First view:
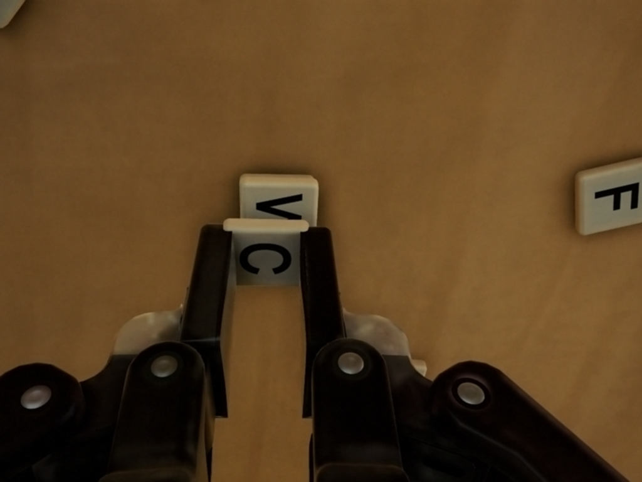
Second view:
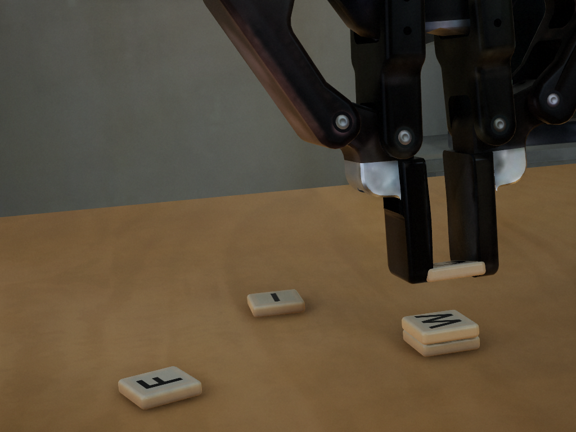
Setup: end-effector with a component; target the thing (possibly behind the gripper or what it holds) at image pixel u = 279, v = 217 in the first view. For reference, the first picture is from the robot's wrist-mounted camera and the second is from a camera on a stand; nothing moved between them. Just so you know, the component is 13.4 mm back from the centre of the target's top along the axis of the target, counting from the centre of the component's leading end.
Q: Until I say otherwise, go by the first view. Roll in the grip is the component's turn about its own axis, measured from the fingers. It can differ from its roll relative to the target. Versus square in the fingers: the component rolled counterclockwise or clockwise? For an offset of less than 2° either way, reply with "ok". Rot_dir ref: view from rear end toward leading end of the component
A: ok

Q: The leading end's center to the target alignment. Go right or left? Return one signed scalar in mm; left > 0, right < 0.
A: -3.1

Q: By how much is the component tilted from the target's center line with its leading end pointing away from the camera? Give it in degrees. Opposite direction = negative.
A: -11

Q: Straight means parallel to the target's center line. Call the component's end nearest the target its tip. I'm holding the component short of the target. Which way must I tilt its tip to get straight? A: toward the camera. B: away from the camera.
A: B

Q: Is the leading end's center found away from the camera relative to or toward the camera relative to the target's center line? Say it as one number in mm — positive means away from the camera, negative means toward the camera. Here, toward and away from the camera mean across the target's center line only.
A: -0.1
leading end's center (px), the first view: x=266, y=247
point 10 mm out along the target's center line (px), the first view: x=279, y=239
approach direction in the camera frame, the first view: [-0.05, -0.56, 0.83]
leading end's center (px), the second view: x=447, y=277
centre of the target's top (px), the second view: x=439, y=320
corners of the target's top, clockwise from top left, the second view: x=400, y=316, x=455, y=308, x=480, y=324, x=421, y=332
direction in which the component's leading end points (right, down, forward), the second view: [0.12, 0.99, 0.01]
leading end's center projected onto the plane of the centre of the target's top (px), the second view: x=448, y=318
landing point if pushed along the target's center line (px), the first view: x=267, y=216
